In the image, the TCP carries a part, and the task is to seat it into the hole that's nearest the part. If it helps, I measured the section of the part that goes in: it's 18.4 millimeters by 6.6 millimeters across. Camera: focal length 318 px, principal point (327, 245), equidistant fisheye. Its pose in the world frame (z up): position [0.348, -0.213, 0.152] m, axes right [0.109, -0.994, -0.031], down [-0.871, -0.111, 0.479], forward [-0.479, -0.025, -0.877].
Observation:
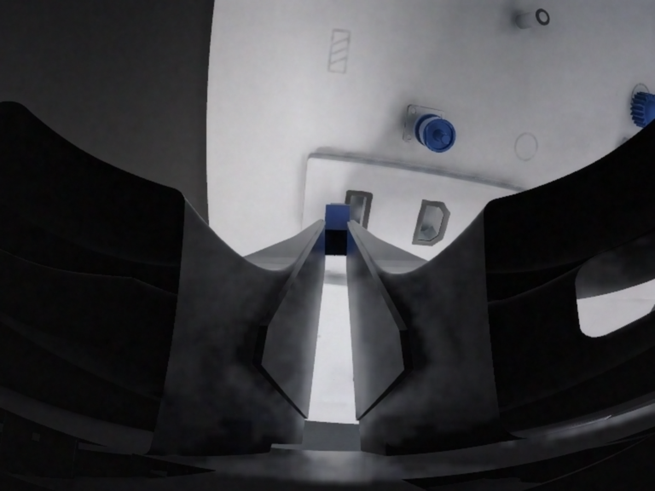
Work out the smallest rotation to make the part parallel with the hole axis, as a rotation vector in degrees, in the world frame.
[2, -10, 0]
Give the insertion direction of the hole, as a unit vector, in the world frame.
[0.00, 0.00, -1.00]
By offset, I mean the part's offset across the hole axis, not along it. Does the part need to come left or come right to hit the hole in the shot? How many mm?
Right, 8.5 mm
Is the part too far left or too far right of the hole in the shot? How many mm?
Left, 8.5 mm
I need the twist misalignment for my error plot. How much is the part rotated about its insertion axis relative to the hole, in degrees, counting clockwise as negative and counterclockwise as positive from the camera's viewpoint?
5.7°
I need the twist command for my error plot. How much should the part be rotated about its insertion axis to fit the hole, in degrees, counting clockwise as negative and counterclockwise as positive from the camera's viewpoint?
-5.7°
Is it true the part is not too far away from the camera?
Yes
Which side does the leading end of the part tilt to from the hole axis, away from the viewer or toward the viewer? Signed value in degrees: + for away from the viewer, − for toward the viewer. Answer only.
9.7
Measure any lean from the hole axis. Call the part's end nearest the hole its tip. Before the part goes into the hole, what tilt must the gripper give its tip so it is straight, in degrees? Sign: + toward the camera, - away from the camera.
+9.7°
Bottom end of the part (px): (337, 223)
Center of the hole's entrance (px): (356, 215)
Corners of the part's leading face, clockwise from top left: (330, 202), (345, 203), (344, 244), (329, 243)
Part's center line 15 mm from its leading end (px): (337, 233)
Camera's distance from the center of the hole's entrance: 14.8 cm
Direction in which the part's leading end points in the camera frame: [0.04, -0.32, 0.95]
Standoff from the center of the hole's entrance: 10.3 mm
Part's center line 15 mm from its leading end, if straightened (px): (337, 239)
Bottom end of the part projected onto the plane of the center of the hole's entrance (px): (337, 214)
